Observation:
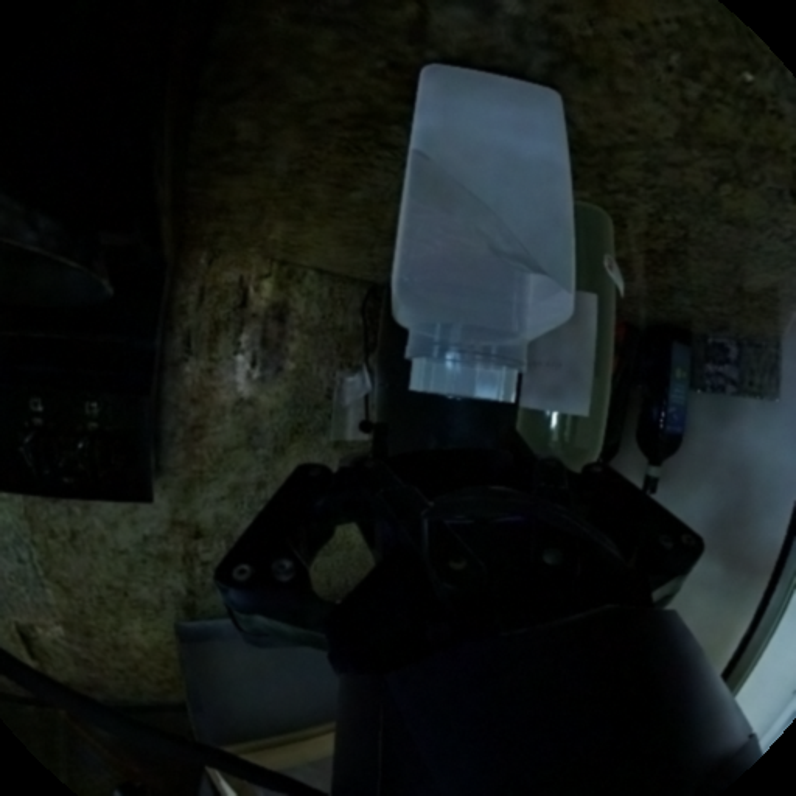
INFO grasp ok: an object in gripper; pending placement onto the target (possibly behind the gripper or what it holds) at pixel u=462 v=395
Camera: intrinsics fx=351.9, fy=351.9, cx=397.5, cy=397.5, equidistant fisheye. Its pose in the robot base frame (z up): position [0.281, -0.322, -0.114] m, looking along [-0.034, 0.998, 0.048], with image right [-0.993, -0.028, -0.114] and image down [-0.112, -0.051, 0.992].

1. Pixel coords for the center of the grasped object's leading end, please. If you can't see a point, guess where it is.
(449, 459)
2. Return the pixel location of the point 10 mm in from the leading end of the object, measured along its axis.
(450, 482)
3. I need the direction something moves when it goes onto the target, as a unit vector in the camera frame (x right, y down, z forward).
[0.11, -0.99, -0.05]
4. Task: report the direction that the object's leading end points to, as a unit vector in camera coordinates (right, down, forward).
[0.00, -0.95, 0.32]
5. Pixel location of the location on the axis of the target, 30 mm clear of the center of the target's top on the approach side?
(453, 459)
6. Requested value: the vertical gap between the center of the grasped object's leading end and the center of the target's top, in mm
28.0
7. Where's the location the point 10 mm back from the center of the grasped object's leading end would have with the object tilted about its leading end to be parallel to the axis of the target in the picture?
(446, 481)
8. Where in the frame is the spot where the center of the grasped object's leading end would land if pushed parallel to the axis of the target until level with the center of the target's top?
(458, 395)
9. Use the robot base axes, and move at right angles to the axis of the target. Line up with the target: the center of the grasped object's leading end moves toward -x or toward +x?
-x
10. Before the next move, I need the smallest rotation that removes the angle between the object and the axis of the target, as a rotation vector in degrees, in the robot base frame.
[-22, 6, 0]
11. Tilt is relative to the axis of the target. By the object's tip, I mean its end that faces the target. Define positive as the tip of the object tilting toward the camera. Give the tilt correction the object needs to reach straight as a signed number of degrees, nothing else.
20
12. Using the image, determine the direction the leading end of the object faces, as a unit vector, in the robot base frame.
[0.10, 0.37, -0.92]
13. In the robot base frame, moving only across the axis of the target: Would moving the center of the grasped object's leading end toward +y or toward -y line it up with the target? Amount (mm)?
Hard to tell from this view: probably between 3.0 mm +y and 17.0 mm +y. I'd look again from closer, or from another side.
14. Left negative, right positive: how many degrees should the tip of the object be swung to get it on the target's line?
10°
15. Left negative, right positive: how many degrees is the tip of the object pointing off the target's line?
-10°
